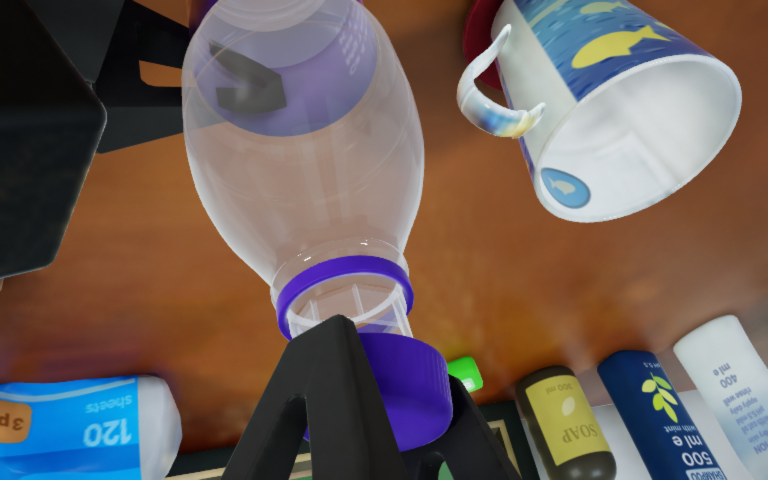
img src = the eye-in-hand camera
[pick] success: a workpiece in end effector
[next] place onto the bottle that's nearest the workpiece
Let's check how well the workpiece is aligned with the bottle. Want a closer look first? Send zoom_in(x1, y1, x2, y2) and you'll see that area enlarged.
zoom_in(270, 190, 540, 460)
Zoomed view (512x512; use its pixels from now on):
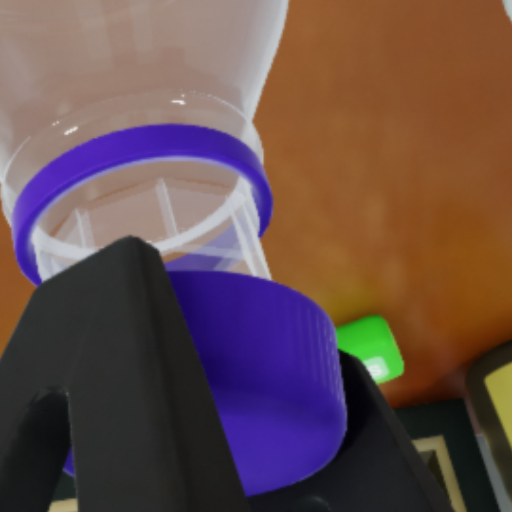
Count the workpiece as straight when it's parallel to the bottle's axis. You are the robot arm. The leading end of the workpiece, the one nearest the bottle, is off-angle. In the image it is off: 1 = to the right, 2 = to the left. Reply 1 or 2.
1
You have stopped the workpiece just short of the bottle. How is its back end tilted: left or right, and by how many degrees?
Left, 12°
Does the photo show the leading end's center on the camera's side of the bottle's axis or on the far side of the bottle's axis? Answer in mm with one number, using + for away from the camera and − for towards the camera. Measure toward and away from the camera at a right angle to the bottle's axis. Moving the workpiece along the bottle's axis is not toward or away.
-0.3
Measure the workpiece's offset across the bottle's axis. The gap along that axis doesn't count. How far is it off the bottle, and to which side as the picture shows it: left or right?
2.0 mm to the right
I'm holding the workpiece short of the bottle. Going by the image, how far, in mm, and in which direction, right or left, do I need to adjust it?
2.0 mm, left
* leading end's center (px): (192, 343)
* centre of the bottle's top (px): (165, 310)
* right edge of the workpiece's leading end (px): (336, 335)
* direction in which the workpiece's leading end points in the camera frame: [-0.02, -0.77, 0.64]
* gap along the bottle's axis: 4.8 mm
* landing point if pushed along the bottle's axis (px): (183, 304)
